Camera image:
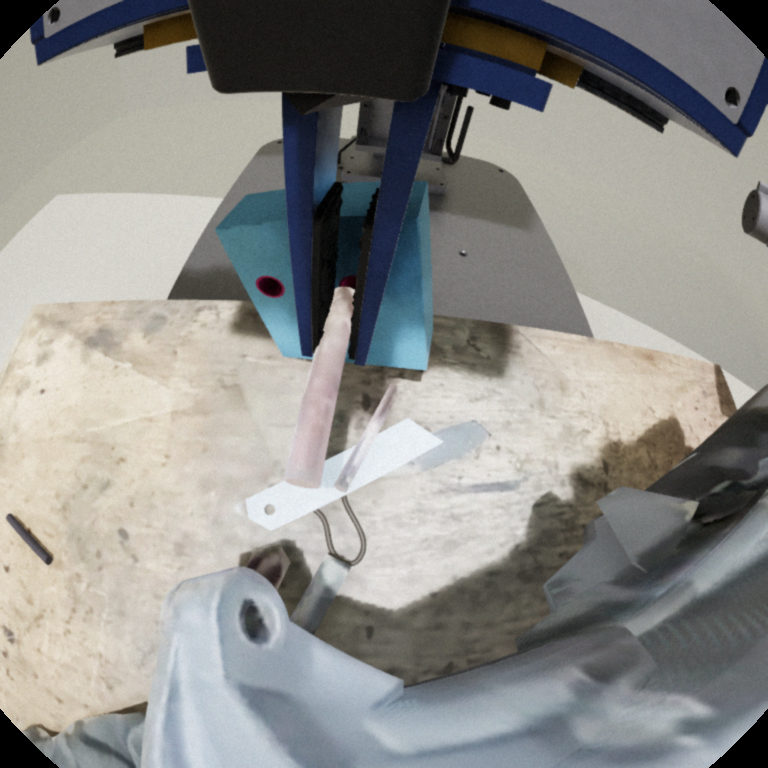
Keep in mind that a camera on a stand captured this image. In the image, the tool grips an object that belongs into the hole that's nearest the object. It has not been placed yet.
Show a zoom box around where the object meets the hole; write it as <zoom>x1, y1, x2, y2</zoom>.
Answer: <zoom>270, 250, 410, 390</zoom>
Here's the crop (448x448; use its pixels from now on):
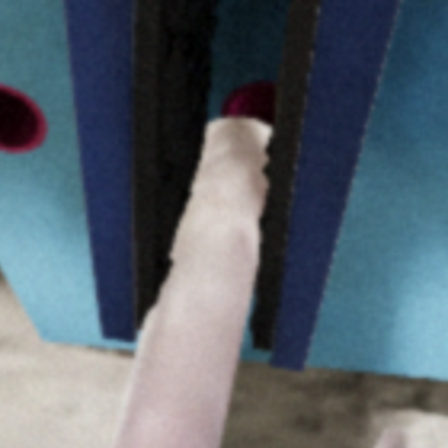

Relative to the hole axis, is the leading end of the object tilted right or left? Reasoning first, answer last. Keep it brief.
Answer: Leading end at (240, 145)
30 mm back along its center line: (187, 352)
If it were straight, that would be at (162, 350)
The difference has a component of 24.6 px right
At about 9.8 px/mm, that's 24.6 / 9.8 = 2.5 mm
Its rear end leans asin(2.5 / 30) = 5° that way, so its leading end points left
=> Left

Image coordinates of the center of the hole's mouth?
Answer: (276, 120)

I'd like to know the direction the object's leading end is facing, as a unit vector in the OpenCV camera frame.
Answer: [0.11, -0.85, 0.51]

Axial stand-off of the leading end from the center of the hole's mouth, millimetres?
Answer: 5.4 mm

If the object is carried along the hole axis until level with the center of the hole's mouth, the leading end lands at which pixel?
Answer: (252, 114)
